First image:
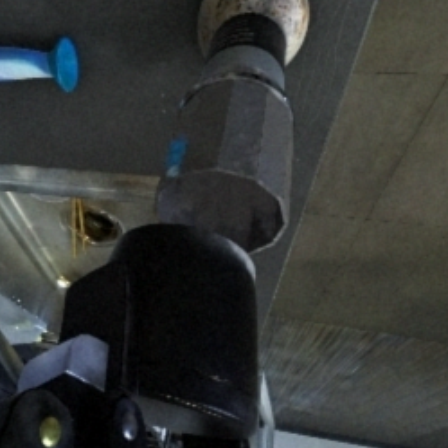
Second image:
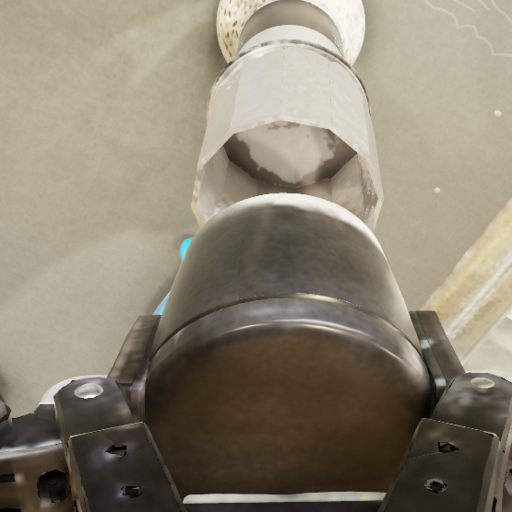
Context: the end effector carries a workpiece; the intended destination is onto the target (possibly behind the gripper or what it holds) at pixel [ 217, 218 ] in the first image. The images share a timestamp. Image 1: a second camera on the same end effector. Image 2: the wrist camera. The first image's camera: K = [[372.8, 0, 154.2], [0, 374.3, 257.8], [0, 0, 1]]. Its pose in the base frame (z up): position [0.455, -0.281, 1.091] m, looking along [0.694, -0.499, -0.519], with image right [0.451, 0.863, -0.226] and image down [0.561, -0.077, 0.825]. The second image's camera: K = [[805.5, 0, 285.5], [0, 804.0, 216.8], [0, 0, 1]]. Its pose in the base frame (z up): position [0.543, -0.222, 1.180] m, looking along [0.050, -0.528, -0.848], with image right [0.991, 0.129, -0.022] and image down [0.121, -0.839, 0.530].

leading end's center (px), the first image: [183, 264]
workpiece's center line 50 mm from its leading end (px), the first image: [151, 409]
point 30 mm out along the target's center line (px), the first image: [205, 289]
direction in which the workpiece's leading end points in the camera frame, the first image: [0.22, -0.84, 0.50]
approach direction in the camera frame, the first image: [0.23, -0.82, 0.52]
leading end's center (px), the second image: [284, 278]
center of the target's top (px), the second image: [286, 202]
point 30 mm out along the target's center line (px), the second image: [283, 270]
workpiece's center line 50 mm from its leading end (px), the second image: [283, 435]
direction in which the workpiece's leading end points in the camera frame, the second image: [0.00, -0.54, 0.84]
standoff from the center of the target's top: 18.2 mm
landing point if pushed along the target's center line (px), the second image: [286, 237]
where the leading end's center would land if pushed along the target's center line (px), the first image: [192, 224]

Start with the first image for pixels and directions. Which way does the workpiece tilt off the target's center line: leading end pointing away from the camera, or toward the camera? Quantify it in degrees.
toward, 1.4°

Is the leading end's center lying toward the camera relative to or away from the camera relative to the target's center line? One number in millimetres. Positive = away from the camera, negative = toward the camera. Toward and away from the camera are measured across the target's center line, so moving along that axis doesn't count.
6.3

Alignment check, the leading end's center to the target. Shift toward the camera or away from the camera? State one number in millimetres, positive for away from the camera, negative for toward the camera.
-6.3

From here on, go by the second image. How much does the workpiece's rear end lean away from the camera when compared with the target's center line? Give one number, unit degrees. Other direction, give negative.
0.7
